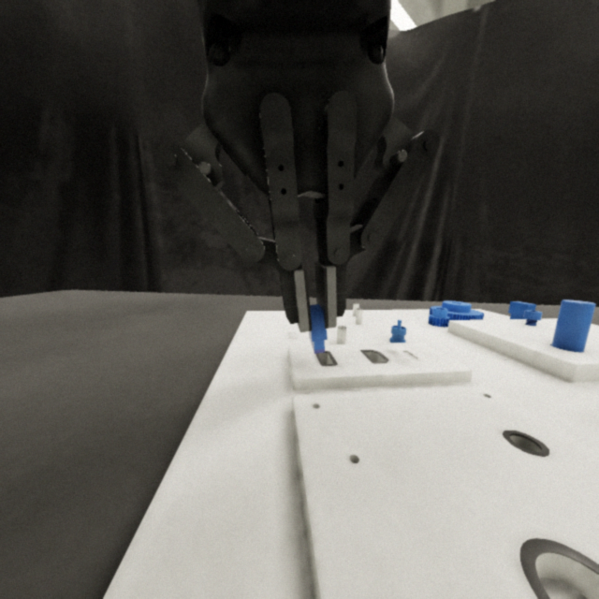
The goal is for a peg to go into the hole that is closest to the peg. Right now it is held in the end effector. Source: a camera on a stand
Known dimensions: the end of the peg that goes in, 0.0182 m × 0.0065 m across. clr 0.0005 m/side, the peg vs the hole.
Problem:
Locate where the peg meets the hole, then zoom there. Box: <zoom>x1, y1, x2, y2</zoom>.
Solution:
<zoom>270, 290, 390, 410</zoom>
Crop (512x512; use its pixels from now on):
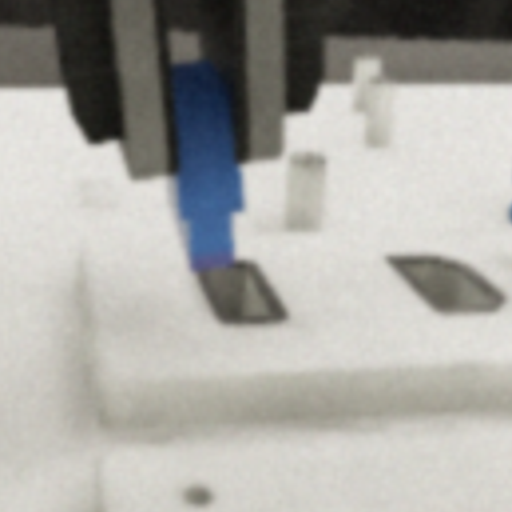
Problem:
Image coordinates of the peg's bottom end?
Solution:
(199, 232)
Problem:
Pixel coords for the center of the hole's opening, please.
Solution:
(238, 289)
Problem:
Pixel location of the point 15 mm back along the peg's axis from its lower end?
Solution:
(194, 147)
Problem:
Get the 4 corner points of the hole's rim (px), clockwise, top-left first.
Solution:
(204, 266), (246, 265), (275, 315), (229, 317)
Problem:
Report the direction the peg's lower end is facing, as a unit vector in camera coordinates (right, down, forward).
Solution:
[0.08, 0.91, 0.41]
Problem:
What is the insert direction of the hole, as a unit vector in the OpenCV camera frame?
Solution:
[-0.02, 0.98, 0.18]
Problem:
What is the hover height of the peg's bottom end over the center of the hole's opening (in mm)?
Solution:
13.7
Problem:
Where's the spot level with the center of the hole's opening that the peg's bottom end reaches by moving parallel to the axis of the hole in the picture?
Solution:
(196, 315)
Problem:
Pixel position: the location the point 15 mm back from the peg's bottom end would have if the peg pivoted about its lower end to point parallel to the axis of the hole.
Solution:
(202, 137)
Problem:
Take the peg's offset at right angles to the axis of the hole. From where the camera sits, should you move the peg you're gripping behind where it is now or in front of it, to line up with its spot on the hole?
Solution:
Behind
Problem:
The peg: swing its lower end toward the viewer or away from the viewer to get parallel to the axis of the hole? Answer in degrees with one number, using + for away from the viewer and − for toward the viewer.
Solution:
-15
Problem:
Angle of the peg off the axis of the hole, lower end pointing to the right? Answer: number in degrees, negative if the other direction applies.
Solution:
4
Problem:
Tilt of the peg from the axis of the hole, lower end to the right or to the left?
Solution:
Right
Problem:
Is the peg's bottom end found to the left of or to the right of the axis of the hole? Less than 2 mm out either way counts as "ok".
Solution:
Left
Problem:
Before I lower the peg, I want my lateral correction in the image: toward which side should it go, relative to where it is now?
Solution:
The right.
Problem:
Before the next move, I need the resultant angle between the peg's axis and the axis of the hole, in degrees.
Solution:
15
